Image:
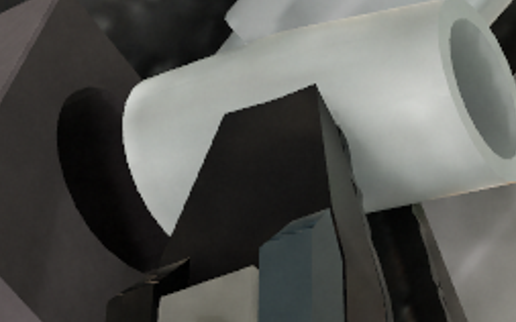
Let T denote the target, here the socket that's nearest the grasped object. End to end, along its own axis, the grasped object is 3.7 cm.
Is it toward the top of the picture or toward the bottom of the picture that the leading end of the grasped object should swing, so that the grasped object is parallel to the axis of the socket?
down
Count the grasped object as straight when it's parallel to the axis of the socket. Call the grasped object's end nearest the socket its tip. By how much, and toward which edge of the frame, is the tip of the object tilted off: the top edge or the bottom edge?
5° toward the top edge
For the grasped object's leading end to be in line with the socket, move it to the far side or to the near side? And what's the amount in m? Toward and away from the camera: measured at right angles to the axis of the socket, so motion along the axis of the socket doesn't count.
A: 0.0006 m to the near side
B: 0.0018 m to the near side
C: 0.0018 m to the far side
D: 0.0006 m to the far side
B
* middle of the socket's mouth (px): [125, 181]
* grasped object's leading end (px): [181, 166]
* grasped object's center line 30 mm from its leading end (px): [423, 104]
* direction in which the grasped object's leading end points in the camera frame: [-0.79, 0.28, 0.55]
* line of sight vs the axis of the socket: 53°
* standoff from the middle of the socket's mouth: 0.0066 m
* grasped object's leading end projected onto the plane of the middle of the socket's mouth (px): [136, 182]
